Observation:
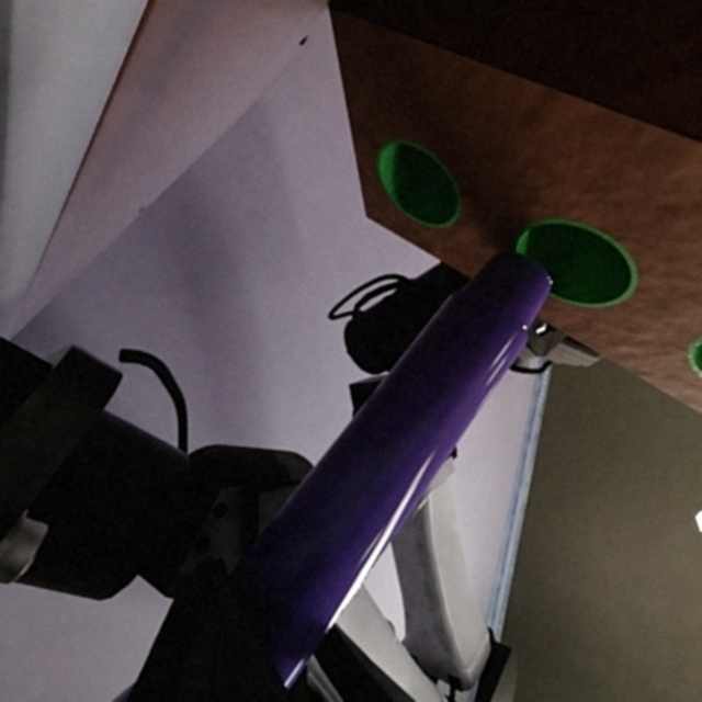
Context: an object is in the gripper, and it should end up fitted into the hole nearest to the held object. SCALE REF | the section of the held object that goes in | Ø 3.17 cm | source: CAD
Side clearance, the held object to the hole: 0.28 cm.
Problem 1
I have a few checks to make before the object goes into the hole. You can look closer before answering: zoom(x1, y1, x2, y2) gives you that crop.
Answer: zoom(292, 80, 702, 490)
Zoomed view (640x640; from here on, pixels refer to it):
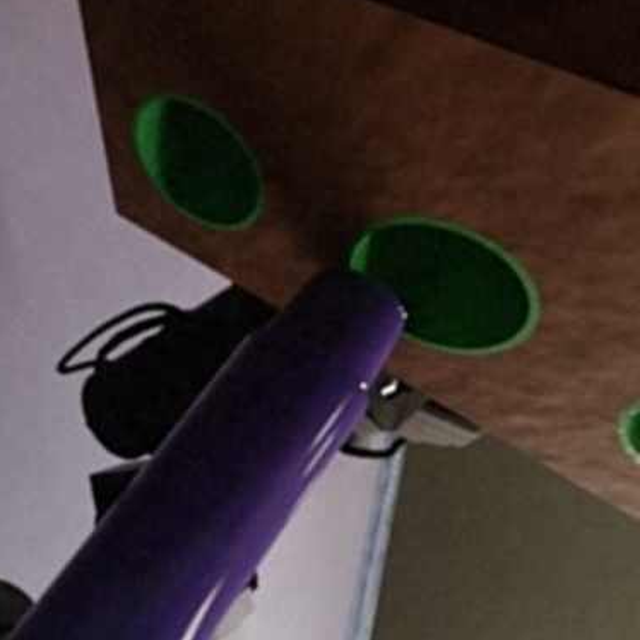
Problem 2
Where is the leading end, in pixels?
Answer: (356, 302)
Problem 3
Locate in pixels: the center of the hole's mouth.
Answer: (431, 291)
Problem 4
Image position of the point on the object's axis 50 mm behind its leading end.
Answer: (236, 464)
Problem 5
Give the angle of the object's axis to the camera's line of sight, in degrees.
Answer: 57 deg
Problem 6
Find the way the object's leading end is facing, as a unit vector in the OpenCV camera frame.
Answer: [0.62, -0.77, 0.16]
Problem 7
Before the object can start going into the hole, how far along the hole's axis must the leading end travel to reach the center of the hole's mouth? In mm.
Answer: 5.1 mm
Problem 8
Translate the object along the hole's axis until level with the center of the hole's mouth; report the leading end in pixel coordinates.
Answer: (368, 286)
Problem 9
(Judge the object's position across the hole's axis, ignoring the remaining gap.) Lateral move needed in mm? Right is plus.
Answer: 11.7 mm
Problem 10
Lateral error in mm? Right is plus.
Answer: -11.7 mm
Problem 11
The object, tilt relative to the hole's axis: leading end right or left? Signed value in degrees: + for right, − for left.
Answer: -1
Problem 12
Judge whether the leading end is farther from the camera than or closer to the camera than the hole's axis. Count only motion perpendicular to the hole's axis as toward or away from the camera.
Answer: Farther
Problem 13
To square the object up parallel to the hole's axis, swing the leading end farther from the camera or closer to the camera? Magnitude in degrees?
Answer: Closer, 1 deg
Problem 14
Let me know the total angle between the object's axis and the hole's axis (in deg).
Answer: 1 deg
